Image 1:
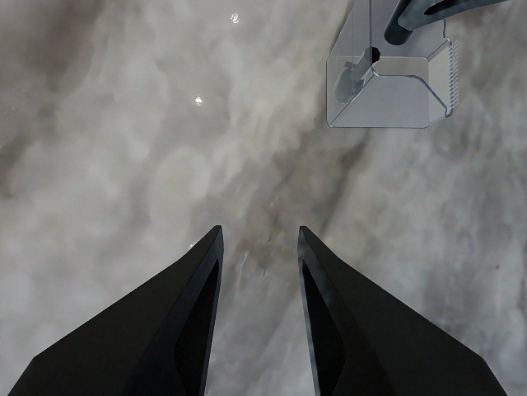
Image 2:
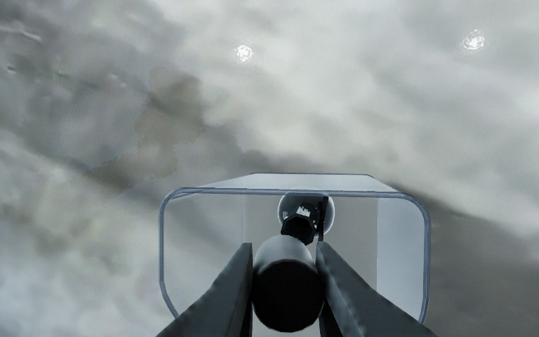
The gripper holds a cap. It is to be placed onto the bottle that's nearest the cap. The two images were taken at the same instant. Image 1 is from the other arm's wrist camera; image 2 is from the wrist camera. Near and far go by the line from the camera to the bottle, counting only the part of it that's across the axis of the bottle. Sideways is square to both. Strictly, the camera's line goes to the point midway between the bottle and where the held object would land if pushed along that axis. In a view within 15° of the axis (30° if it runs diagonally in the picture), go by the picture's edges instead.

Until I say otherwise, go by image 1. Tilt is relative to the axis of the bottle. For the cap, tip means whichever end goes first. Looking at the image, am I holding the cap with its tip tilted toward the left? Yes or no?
No
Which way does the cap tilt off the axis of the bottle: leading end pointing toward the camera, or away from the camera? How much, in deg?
toward, 4 degrees
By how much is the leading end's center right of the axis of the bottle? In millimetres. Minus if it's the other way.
6.0
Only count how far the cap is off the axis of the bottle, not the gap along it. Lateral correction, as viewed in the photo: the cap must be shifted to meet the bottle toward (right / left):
Left
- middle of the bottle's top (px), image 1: x=372, y=54
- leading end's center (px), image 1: x=396, y=34
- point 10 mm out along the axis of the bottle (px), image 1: x=377, y=48
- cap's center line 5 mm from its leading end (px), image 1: x=399, y=29
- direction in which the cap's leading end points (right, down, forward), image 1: [0.08, 0.18, 0.98]
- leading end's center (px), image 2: x=282, y=262
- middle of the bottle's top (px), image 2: x=298, y=230
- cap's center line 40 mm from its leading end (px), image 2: x=287, y=292
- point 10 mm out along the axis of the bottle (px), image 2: x=296, y=235
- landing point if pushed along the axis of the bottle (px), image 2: x=292, y=242
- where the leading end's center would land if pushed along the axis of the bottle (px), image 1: x=378, y=57
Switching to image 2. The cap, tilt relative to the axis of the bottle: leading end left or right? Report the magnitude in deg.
left, 9 degrees
